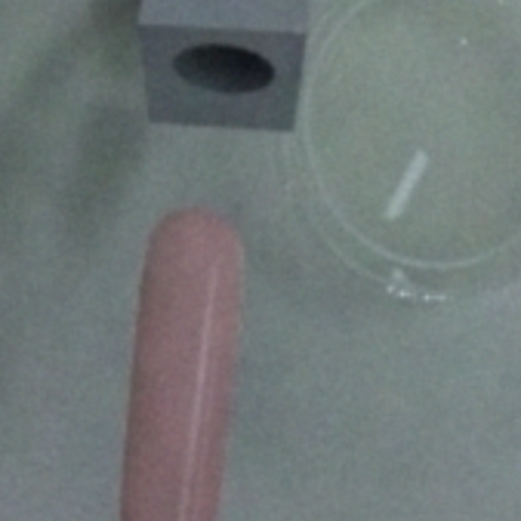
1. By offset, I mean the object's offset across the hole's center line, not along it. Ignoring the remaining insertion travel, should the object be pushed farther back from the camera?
No.

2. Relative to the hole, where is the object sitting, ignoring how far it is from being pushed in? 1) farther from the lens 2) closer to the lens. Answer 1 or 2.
1

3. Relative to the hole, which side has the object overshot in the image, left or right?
Left

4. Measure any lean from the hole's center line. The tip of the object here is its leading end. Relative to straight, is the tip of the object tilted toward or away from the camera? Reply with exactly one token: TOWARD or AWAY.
TOWARD
